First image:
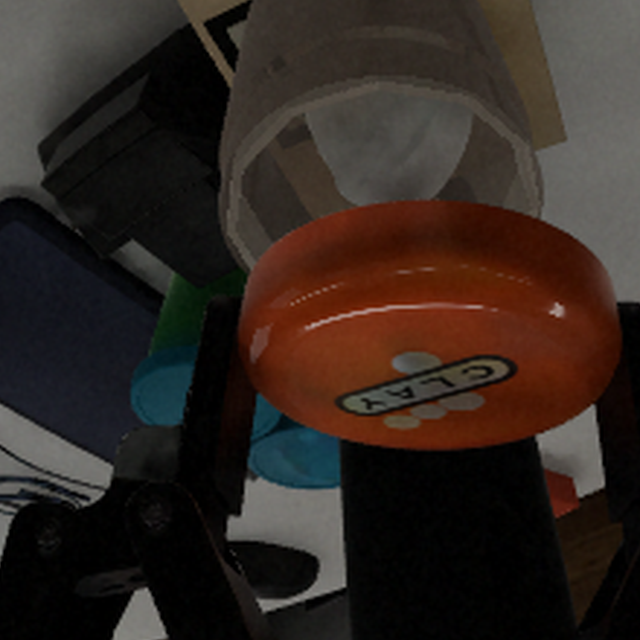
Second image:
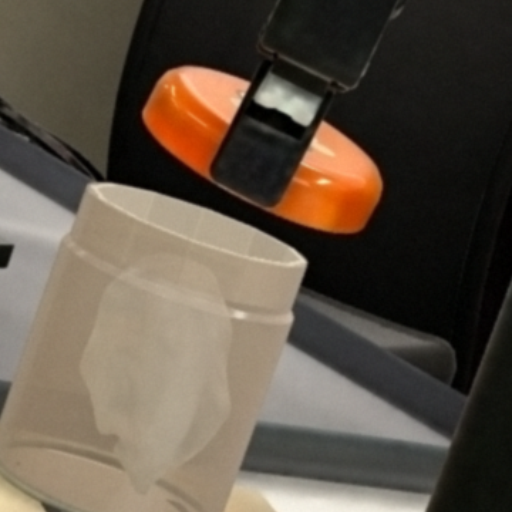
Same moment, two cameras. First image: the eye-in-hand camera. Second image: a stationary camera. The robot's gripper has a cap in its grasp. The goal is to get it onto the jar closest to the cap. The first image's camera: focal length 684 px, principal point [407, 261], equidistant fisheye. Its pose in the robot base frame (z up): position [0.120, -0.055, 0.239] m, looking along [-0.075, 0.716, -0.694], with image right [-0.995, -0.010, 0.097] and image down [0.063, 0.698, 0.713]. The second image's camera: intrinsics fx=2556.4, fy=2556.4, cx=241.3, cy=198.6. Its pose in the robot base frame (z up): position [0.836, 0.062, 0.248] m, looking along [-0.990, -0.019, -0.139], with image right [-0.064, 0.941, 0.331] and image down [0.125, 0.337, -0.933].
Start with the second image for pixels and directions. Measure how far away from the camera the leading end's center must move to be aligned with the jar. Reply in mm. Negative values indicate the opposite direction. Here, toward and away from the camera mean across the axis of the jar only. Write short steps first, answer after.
The second image: leading end at [253, 168], jar at [198, 223]
The first image: leading end at [429, 319], jar at [384, 219]
Let g be the gap along the axis, d the offset away from the second image's camera, and s the offset to the right in the second image
s ≈ 9.6 mm
In the second image it looks 20.1 mm out along the axis: 0.99 g + 0.15 d = 20.1
In the first image it looks 6.6 mm across the axis (right is positive): 1.0 d - 0.04 s = 6.6
Solving: g = 19.2 mm, d = 7.0 mm
=> -7.0
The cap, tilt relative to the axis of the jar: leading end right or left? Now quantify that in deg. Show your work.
Leading end at [253, 168]
10 mm back along its center line: [269, 138]
If it were straight, that would be at [265, 136]
The difference has a component of 4.9 px right
At about 3.48 px/mm, that's 4.9 / 3.48 = 1.4 mm
Its tail end leans asin(1.4 / 10) = 8° that way, so its leading end points left
=> Left, 8°
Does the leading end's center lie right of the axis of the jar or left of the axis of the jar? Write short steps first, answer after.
Leading end at [253, 168], jar at [198, 223]
Gap along the axis ≈ 19.3 mm
Pushed straight on, it lands at [231, 231]
Its miss has a component of 33.4 px right
Scale that way ≈ 3.48 px/mm
Offset = 33.4 / 3.48 = 9.6 mm
=> Right
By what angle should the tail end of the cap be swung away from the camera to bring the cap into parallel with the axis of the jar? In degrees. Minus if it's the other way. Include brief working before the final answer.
If it were straight, the cap would be seen about 83° from end-on
It's seen about 76° from end-on
Its tail end leans 83 - 76 = 7° toward the camera, so its leading end points away from the camera
=> 7
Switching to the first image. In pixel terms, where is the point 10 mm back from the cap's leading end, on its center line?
[429, 364]
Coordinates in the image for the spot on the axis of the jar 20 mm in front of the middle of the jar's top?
[392, 292]
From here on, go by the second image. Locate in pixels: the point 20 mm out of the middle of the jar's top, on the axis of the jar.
[222, 158]
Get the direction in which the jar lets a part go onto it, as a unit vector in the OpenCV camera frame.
[-0.33, 0.93, 0.14]
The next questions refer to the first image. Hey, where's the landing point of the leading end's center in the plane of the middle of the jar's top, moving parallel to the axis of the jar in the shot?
[419, 250]
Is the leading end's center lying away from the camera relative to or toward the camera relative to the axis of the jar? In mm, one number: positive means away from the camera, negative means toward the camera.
10.1
